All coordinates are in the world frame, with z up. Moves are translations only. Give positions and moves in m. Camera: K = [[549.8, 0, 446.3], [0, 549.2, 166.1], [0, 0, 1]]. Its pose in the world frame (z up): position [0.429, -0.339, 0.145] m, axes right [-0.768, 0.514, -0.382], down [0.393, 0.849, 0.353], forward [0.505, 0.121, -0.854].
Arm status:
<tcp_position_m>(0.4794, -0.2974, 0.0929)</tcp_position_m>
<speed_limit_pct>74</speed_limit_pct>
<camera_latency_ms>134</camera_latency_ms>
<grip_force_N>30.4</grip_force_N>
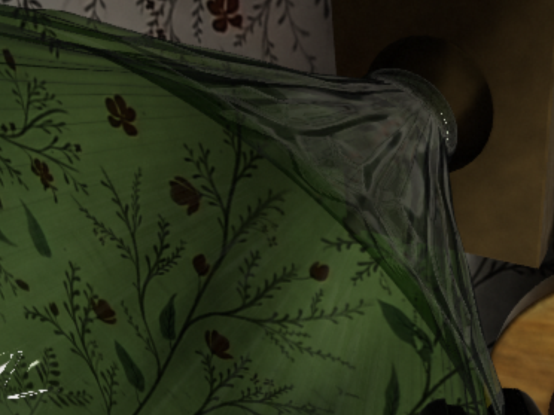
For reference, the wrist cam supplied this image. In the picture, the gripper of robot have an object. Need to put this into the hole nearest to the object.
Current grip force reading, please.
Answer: 30.4 N
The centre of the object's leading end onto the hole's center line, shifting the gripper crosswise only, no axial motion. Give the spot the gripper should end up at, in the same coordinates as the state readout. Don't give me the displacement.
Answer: (0.4751, -0.2980, 0.0929)
